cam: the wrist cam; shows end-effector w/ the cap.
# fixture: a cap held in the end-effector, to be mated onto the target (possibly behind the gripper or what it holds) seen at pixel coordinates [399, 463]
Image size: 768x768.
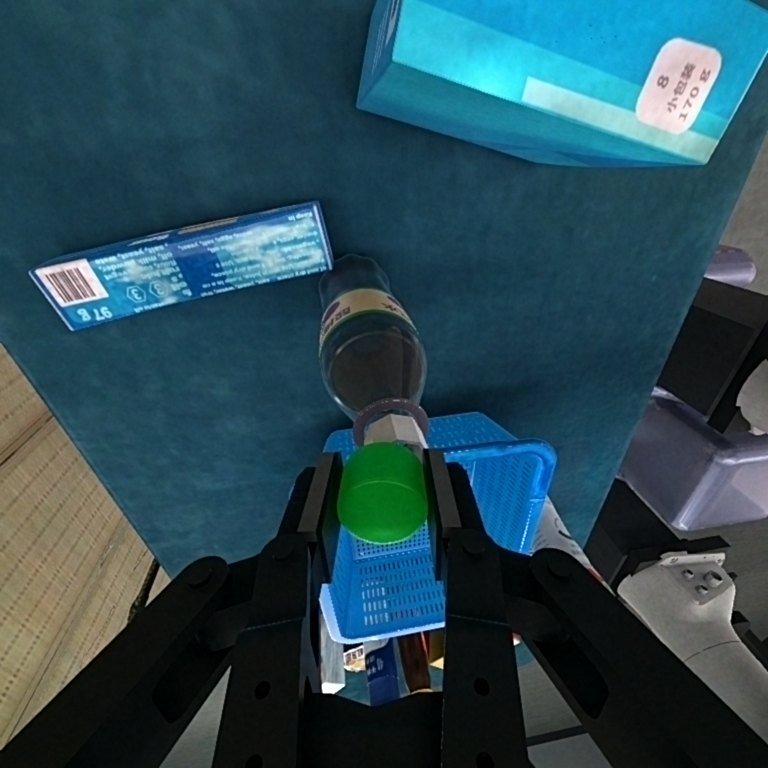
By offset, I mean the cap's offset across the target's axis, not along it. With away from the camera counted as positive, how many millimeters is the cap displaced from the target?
-2 mm
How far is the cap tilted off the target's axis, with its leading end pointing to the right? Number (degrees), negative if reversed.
8
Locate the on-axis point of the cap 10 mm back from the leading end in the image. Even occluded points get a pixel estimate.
(382, 494)
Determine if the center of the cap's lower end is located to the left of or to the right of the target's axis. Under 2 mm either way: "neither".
Left
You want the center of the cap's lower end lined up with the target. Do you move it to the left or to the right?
Right
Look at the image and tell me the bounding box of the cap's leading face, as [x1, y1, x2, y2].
[343, 441, 423, 506]
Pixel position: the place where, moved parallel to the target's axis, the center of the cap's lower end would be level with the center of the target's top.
(381, 465)
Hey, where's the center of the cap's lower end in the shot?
(383, 475)
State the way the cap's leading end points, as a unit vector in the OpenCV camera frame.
[0.02, -0.43, 0.90]
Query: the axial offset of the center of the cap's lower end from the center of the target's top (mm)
6
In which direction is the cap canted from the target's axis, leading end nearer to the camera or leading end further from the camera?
Further
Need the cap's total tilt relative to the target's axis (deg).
12
